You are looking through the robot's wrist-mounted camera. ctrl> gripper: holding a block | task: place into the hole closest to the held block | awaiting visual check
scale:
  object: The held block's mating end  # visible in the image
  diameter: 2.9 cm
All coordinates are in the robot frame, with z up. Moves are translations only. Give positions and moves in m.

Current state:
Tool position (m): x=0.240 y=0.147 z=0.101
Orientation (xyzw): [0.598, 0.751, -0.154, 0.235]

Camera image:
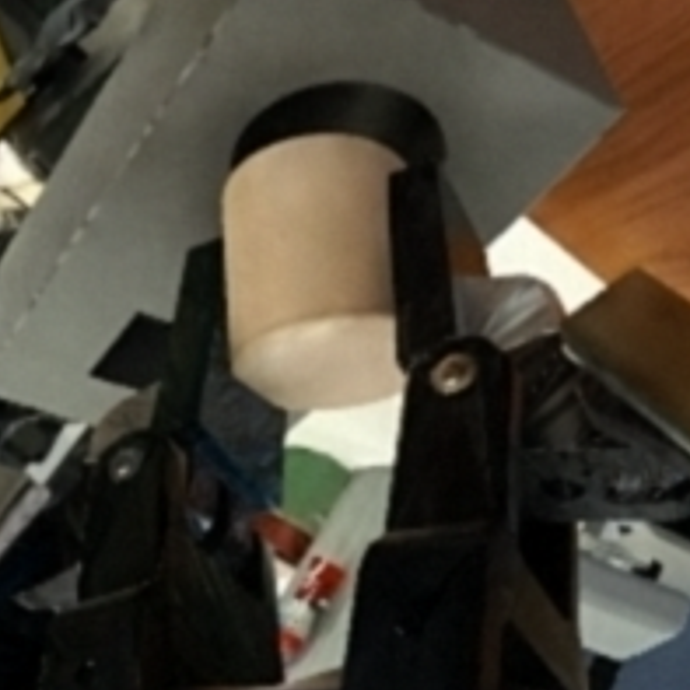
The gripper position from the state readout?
x=0.240 y=0.147 z=0.101
